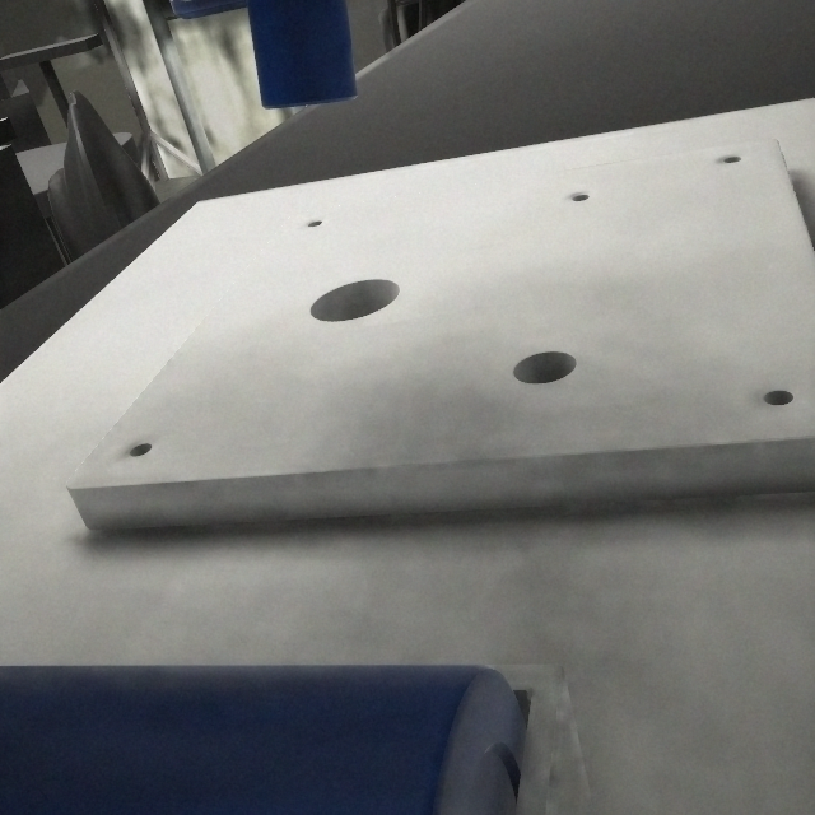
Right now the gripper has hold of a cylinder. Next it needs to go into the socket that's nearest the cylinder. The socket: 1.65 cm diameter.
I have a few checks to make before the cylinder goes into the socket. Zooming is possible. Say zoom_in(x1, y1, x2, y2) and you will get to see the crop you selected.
zoom_in(60, 0, 520, 460)
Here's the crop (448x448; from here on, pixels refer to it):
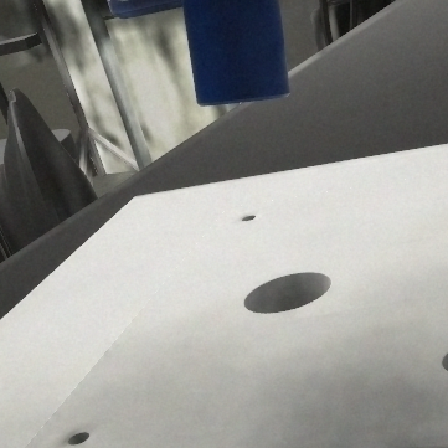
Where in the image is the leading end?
(244, 101)
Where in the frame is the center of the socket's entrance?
(287, 291)
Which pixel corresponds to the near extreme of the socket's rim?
(292, 308)
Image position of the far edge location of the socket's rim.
(283, 275)
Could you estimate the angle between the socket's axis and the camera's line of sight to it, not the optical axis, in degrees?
68
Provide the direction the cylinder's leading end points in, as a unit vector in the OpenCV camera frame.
[0.10, 0.94, 0.33]
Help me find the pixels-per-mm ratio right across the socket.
5.4
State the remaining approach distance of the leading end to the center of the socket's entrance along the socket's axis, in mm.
35.5 mm
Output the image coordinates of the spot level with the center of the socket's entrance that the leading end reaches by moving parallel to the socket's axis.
(297, 292)
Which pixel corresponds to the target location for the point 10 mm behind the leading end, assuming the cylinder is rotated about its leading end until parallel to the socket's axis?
(226, 39)
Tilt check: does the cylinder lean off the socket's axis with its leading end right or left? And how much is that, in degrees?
9 degrees left
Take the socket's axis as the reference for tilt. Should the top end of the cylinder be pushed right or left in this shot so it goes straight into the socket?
Left.
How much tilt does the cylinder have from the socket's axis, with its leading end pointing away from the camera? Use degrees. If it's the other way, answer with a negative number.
-10
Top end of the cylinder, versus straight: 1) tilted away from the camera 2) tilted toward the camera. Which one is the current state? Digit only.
1
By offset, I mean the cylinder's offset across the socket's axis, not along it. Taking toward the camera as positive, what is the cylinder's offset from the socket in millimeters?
1.6 mm
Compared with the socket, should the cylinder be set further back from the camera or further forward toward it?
Further back
